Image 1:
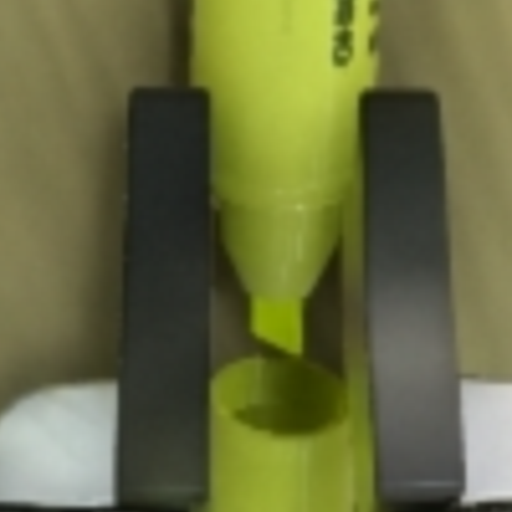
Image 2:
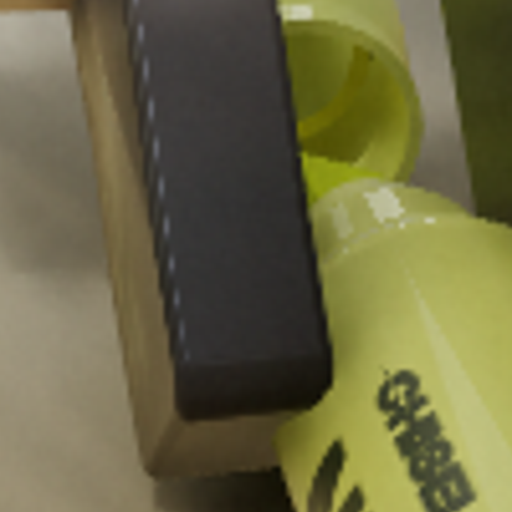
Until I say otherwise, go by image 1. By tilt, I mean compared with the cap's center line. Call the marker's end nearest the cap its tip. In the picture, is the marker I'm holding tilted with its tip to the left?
No
